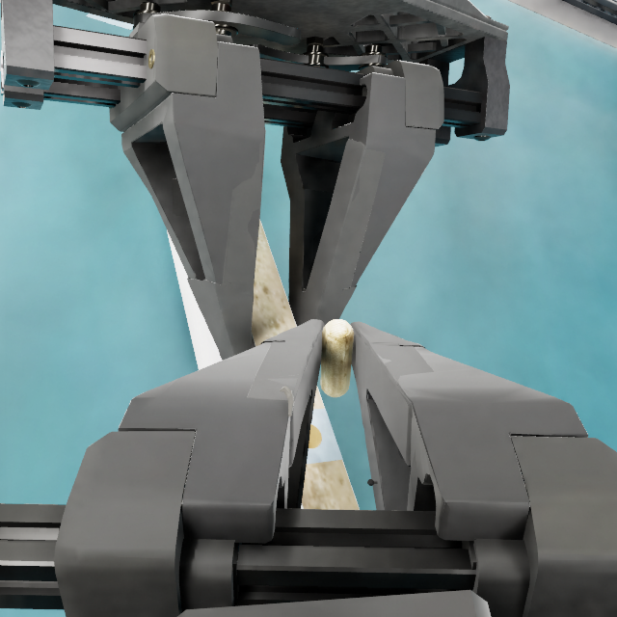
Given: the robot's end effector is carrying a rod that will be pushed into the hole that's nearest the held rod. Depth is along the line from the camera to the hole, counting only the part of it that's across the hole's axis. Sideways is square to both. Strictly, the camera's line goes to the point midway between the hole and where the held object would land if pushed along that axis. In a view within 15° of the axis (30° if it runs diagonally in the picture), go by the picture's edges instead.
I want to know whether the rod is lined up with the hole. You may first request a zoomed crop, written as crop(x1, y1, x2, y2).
crop(220, 280, 430, 490)
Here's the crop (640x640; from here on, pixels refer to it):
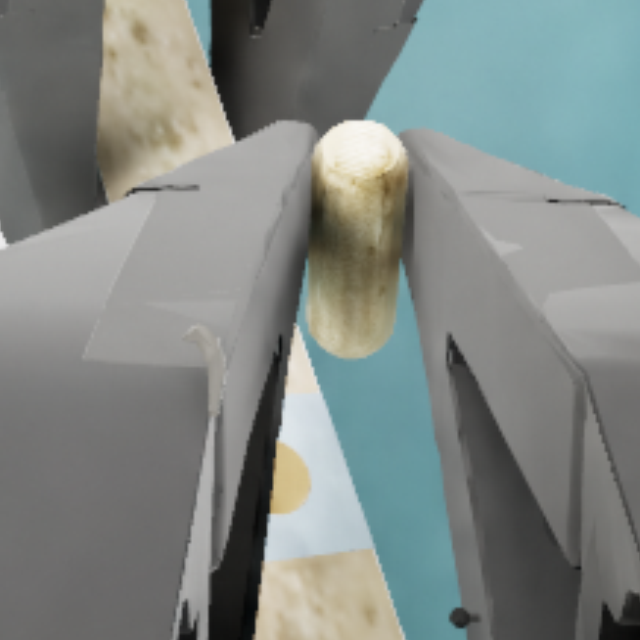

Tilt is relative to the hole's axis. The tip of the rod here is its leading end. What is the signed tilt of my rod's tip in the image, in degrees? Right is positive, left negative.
18°

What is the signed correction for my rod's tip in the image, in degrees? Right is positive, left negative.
-18°

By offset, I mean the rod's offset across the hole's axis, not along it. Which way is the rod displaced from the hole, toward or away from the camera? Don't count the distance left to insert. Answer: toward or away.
away

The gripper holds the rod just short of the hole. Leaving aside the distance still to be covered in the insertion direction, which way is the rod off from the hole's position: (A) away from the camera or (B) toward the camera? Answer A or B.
A
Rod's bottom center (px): (350, 330)
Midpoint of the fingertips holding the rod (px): (359, 149)
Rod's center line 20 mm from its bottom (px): (358, 186)
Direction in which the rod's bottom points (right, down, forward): [-0.01, 0.69, 0.73]
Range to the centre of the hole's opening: 19.0 cm
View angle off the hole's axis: 36°
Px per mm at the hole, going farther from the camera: 8.7
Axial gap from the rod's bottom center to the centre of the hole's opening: 15.0 mm
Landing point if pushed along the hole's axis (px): (293, 415)
